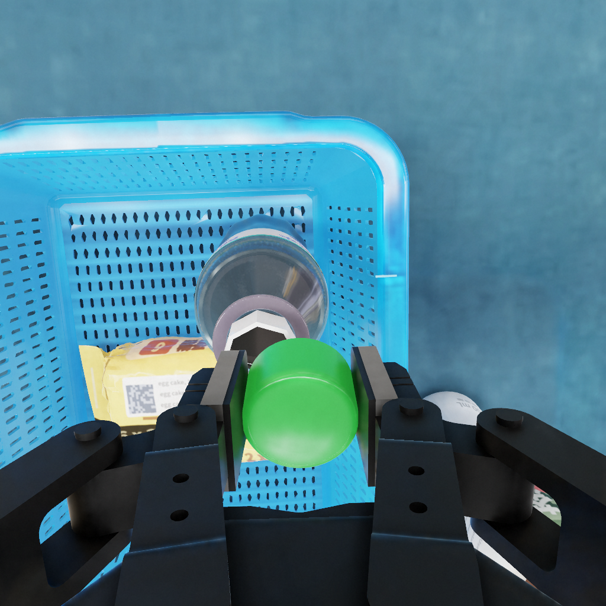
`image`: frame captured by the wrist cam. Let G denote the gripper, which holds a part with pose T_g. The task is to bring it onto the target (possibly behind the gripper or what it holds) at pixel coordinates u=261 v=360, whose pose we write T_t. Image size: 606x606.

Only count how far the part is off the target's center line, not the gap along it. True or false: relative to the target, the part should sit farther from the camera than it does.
False
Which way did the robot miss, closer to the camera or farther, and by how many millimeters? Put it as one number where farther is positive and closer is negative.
+3 mm
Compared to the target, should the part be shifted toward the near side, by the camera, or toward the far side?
Toward the near side, 3 mm.
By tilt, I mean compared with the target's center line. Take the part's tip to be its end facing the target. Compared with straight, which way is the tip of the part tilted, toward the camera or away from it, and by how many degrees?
Toward the camera, 11°
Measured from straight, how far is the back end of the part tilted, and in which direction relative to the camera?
11°, away from the camera
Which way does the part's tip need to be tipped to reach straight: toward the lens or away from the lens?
Away from the lens, by 11°.
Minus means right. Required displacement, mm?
11 mm
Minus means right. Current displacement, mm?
-11 mm
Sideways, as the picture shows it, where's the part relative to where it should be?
Too far right
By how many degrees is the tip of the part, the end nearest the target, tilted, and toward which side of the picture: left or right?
4° to the right
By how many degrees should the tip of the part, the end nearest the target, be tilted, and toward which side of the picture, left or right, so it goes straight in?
4° to the left
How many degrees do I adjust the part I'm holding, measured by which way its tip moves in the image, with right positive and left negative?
-4°
